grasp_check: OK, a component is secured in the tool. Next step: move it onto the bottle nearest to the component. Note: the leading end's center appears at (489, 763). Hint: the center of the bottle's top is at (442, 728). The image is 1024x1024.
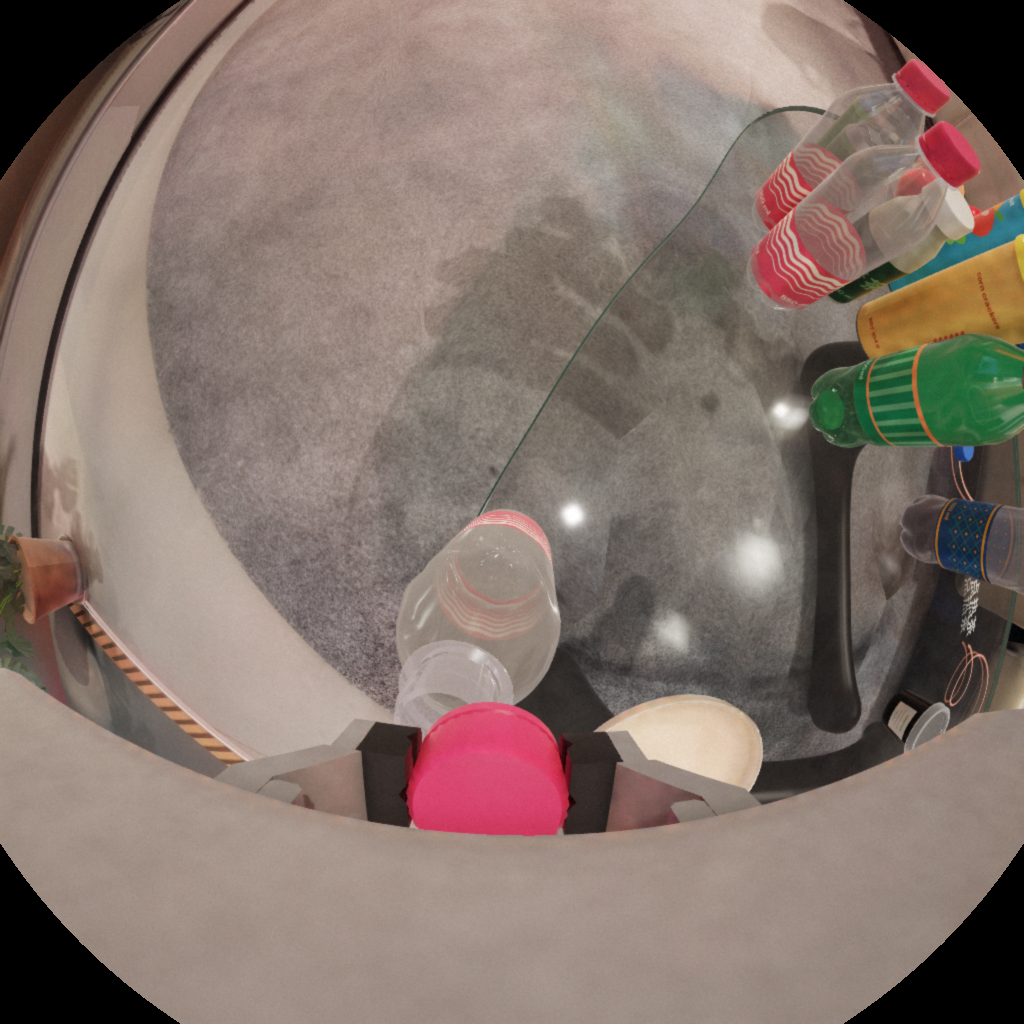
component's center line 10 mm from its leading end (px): (488, 787)
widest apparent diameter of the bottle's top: 103 px
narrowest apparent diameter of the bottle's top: 77 px
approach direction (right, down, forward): [0.06, -0.12, 0.99]
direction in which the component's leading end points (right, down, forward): [-0.02, 0.07, 1.00]
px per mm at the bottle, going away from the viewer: 3.1
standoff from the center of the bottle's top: 11.0 mm
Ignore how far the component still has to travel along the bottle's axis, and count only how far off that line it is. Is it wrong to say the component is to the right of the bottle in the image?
No
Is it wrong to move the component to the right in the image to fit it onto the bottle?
Yes
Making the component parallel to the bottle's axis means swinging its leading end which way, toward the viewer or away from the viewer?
toward
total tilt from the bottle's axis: 11 degrees
